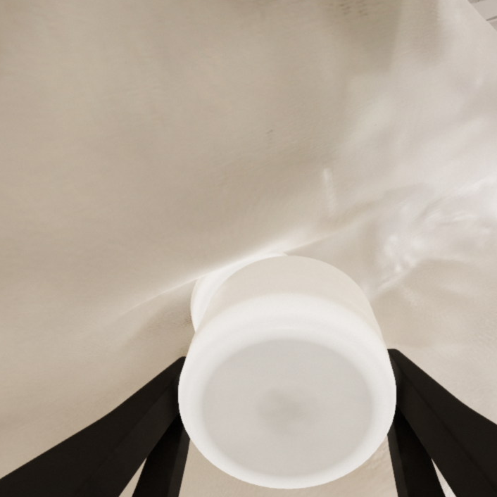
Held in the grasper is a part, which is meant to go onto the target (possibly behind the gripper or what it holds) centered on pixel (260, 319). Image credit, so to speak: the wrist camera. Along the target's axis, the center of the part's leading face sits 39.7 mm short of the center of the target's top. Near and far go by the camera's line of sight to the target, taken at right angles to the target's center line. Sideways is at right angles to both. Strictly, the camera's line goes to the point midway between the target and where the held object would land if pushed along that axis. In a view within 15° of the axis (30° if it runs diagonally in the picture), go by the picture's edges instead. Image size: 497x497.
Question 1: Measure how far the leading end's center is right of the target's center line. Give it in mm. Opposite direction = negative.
+5.6
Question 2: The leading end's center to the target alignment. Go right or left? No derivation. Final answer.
left
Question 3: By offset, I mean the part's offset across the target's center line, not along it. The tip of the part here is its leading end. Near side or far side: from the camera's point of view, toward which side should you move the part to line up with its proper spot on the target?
Far side
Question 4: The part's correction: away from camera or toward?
Away from the camera.
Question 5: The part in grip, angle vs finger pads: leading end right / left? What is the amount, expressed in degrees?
0 degrees
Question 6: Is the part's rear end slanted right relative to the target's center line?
no
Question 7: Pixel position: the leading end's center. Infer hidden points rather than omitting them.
[289, 336]
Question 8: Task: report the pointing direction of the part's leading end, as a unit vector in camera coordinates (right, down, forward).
[0.00, -0.37, 0.93]
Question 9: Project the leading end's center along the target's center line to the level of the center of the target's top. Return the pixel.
[262, 294]
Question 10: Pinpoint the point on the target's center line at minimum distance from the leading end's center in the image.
[286, 367]
